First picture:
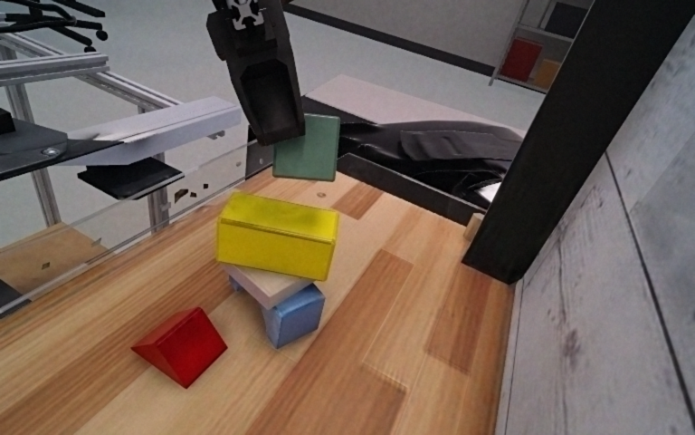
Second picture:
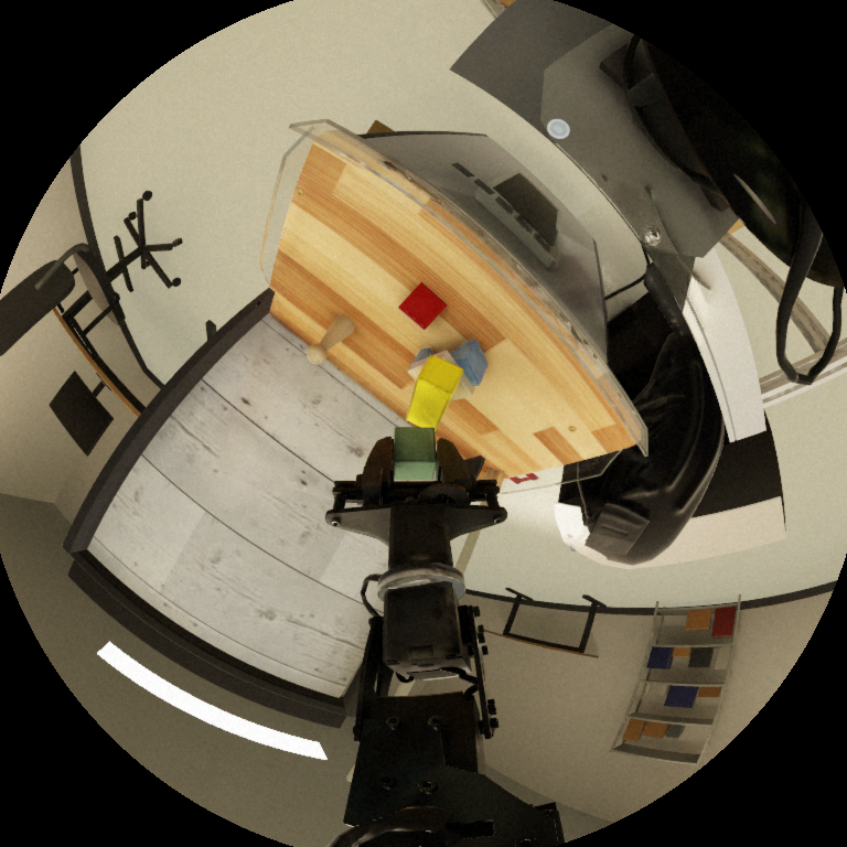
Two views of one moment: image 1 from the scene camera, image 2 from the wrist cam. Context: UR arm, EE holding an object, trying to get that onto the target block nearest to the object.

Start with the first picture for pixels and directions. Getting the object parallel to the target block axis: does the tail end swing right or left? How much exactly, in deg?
Right, 4 degrees
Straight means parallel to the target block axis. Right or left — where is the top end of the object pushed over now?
It is pushed over to the left.
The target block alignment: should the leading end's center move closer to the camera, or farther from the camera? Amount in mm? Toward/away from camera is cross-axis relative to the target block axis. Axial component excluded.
Closer, 0.7 mm
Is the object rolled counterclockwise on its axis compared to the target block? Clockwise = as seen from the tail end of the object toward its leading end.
Yes
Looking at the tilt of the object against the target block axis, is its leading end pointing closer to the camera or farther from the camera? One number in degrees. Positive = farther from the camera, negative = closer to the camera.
-25
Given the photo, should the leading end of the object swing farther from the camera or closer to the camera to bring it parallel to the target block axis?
Farther
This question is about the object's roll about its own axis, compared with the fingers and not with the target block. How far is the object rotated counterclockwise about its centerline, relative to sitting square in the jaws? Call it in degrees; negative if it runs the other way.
-1
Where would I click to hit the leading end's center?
(302, 177)
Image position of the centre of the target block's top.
(282, 214)
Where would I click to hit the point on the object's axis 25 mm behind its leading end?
(306, 125)
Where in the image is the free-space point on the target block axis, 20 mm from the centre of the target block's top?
(286, 182)
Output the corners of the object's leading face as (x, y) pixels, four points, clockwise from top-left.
(273, 172), (328, 177), (335, 182), (271, 177)
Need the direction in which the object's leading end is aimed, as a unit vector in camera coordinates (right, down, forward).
[-0.09, 0.98, 0.17]
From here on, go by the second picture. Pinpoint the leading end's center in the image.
(413, 437)
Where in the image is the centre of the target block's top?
(426, 409)
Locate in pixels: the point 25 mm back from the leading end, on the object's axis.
(414, 466)
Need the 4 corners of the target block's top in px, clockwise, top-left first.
(416, 378), (451, 395), (433, 434), (405, 420)
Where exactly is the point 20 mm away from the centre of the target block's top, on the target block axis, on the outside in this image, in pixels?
(415, 428)
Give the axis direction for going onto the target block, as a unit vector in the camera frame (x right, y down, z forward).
[0.39, -0.75, 0.53]
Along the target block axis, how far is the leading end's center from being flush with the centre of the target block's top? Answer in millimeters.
23.6 mm
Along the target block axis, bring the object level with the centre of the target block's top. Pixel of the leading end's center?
(425, 414)
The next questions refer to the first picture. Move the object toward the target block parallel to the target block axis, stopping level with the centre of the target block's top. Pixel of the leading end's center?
(296, 215)
